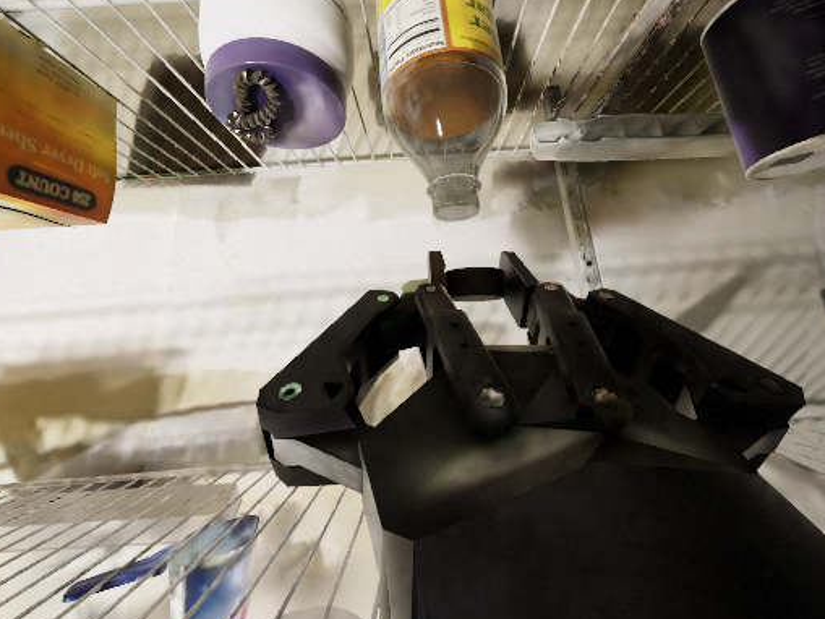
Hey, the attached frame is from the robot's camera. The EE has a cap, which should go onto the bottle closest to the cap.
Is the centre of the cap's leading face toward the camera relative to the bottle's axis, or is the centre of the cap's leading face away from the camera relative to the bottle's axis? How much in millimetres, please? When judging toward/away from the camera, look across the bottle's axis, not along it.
Unclear from this view: probably between 3 mm toward and 7 mm away. I'd look again from closer, or from another side.
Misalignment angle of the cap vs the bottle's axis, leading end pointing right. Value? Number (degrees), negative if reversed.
3.3
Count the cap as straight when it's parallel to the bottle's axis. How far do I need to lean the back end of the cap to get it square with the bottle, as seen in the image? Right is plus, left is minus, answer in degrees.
3.3°
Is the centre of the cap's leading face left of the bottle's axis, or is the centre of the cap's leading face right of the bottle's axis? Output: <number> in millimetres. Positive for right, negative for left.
5
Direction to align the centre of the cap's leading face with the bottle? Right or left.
Left
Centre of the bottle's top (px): (456, 214)
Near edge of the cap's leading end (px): (473, 266)
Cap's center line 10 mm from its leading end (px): (474, 293)
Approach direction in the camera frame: [-0.07, -0.96, 0.25]
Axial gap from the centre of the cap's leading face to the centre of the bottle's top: 31 mm
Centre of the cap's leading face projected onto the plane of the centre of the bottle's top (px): (467, 214)
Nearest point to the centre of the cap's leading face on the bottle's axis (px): (462, 273)
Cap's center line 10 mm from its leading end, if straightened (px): (475, 293)
